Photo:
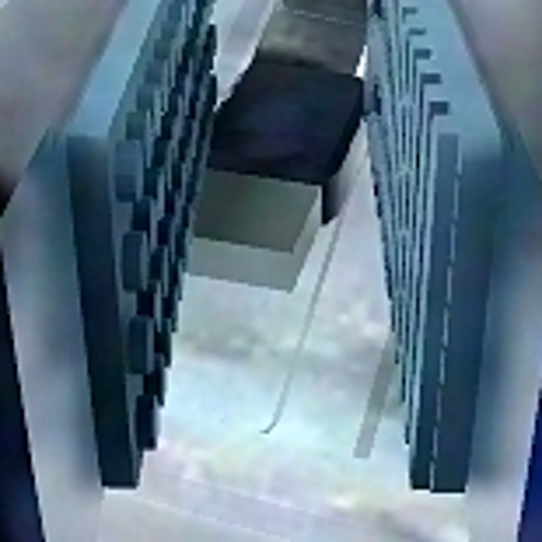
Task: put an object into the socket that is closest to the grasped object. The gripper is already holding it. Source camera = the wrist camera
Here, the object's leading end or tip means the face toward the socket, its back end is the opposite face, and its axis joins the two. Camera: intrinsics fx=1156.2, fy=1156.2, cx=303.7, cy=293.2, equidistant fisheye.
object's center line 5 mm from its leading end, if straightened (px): (272,169)
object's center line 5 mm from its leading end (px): (272,156)

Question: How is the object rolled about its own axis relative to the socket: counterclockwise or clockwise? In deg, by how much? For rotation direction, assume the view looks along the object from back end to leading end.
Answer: counterclockwise, 1 degree
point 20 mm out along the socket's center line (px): (221,144)
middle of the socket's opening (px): (231,260)
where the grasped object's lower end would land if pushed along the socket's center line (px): (274,240)

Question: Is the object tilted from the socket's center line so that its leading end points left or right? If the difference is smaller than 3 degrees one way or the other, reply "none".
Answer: none

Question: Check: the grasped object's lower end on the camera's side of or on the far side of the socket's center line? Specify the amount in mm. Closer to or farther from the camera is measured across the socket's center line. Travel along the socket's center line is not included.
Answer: far side, 2.1 mm
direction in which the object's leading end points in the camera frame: [0.00, 0.75, 0.66]
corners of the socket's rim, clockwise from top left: (195,112), (365,151), (274,434), (83,381)

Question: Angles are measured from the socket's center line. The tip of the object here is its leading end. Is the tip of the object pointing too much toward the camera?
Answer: Yes

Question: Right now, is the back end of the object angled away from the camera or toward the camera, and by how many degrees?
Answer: Away from the camera, 20 degrees
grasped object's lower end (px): (273,198)
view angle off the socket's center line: 31 degrees

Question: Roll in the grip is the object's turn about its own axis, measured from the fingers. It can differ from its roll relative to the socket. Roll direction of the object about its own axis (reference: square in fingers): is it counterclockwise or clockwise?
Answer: clockwise
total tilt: 20 degrees
